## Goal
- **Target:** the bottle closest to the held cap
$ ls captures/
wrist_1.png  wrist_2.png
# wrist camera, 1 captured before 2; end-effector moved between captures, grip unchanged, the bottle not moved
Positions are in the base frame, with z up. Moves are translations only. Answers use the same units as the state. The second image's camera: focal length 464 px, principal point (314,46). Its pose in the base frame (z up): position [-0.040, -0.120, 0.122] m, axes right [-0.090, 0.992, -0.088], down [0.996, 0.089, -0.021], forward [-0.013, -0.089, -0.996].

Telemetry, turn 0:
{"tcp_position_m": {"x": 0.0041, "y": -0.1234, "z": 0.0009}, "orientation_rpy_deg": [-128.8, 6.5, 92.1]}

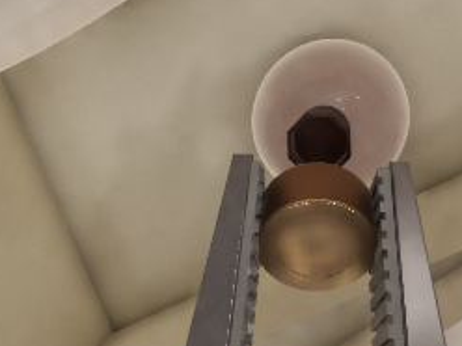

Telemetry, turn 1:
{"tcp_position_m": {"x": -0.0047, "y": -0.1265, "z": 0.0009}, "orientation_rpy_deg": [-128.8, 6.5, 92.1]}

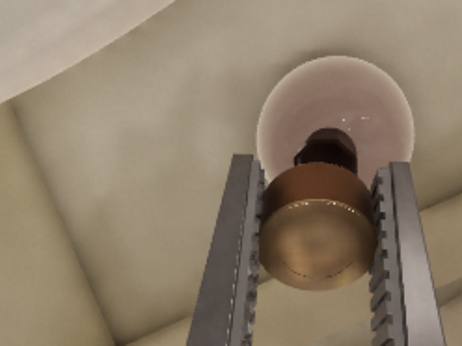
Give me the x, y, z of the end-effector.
{"x": -0.0047, "y": -0.1265, "z": 0.0009}
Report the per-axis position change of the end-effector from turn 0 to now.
{"x": -0.0088, "y": -0.0031, "z": 0.0000}
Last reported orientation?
[-128.8, 6.5, 92.1]
